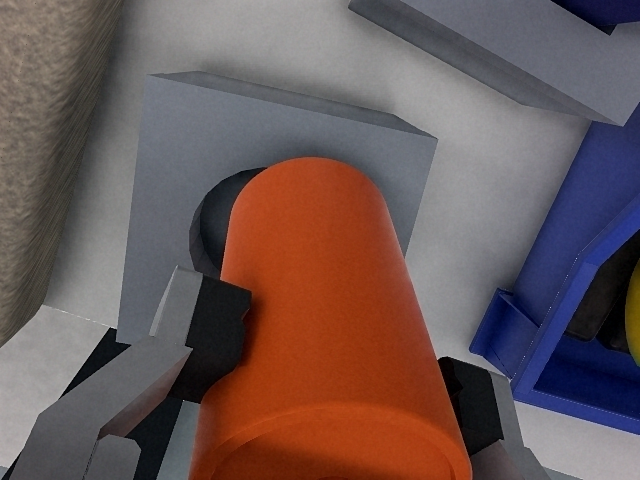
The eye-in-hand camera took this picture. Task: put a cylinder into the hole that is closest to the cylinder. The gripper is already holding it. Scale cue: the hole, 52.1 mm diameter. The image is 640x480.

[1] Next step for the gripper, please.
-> Swing the cylinder's back end 3° to the left and 14° toward the viewer, pivoting on its leading end. Shift the cylinder 1.27 cm to the left and 1.09 cm away from the viewer. Then slide it straight in.
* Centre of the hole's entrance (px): (268, 245)
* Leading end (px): (310, 229)
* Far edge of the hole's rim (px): (264, 317)
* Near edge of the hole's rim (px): (273, 167)
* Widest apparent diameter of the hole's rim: 158 px
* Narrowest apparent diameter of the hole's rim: 148 px
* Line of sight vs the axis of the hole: 19°
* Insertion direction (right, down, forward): [-0.03, -0.32, 0.95]
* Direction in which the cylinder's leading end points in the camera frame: [-0.06, -0.55, 0.84]
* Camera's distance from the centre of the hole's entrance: 18.0 cm
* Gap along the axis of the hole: 1.36 cm
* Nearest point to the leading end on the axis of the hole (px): (266, 260)
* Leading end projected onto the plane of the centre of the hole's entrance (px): (309, 217)
